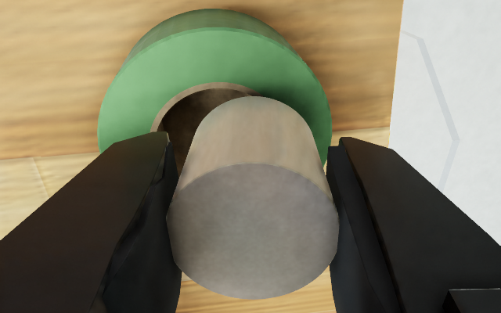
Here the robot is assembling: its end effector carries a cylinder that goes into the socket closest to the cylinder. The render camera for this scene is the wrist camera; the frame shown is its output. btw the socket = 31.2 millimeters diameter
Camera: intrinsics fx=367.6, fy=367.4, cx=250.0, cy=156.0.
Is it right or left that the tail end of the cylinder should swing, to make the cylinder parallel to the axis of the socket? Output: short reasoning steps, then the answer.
Leading end at [253, 154]
30 mm back along its center line: [252, 238]
If it were straight, that would be at [275, 244]
The difference has a component of 22.3 px left
At about 5.94 px/mm, that's 22.3 / 5.94 = 3.8 mm
Its tail end leans asin(3.8 / 30) = 7° that way, so its leading end points right
Final answer: right

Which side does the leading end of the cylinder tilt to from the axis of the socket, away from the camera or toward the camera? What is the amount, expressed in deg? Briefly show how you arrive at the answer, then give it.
Leading end at [253, 154]
30 mm back along its center line: [252, 238]
If it were straight, that would be at [275, 244]
The difference has a component of 8.7 px toward the camera
At about 4.33 px/mm, that's 8.7 / 4.33 = 2.0 mm
Its tail end leans asin(2.0 / 30) = 4° that way, so its leading end points away from the camera
Final answer: away, 4°
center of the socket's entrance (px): [219, 148]
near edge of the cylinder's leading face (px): [245, 96]
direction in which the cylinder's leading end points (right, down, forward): [0.01, -0.47, 0.88]
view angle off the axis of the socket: 30°
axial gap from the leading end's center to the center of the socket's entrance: 4.7 mm
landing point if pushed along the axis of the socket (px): [251, 144]
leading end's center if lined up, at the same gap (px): [220, 157]
